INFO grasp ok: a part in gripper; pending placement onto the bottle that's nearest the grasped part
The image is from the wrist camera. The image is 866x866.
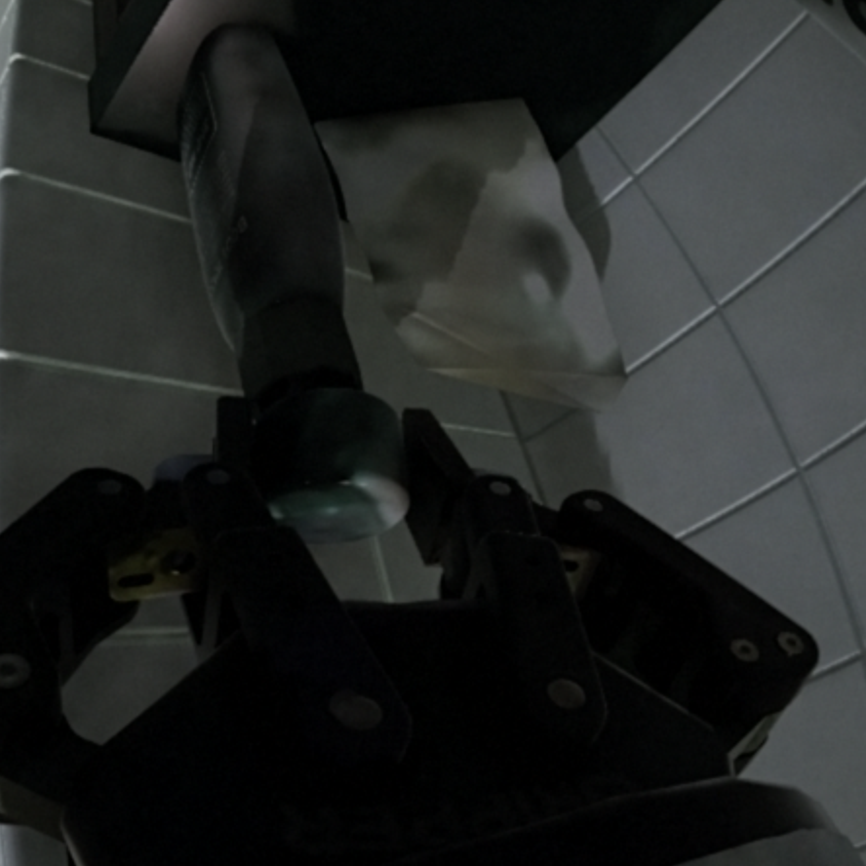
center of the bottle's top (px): (307, 398)
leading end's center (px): (326, 427)
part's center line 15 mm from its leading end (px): (329, 484)
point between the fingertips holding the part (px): (321, 435)
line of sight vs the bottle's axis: 63°
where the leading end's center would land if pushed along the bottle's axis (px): (315, 387)
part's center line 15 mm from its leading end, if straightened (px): (340, 485)
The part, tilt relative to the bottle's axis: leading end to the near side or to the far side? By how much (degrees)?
7° to the far side
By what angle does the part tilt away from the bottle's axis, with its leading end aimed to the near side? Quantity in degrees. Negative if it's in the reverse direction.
-7
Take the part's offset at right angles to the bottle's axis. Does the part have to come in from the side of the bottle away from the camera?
No
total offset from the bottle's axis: 5.7 mm
